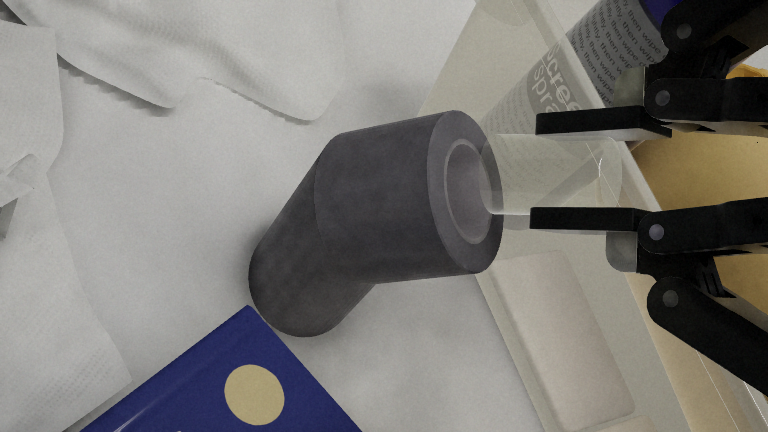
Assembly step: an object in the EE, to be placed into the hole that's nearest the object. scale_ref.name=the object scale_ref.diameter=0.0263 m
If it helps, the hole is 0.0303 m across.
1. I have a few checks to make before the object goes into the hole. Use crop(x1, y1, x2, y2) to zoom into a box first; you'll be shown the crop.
crop(420, 50, 680, 310)
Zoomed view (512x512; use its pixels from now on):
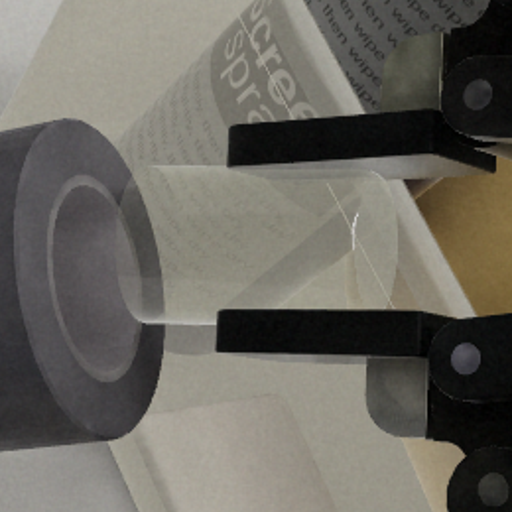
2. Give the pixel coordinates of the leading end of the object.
(148, 244)
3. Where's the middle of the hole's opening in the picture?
(96, 278)
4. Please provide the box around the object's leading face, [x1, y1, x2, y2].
[115, 165, 179, 323]
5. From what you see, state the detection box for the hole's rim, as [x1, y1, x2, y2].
[52, 185, 137, 371]
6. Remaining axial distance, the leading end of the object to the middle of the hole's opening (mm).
3.4 mm
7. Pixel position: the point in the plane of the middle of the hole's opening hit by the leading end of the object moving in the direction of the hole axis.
(130, 247)
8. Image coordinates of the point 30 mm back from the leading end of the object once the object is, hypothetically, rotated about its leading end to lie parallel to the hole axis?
(320, 216)
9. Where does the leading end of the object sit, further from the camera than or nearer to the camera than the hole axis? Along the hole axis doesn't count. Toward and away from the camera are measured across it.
further
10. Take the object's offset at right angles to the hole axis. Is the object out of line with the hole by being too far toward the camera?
No
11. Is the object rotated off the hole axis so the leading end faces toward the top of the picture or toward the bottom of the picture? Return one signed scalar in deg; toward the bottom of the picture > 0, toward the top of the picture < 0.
-9
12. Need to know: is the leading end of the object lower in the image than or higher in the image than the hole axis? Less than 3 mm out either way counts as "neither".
higher
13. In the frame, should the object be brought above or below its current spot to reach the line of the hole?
Below
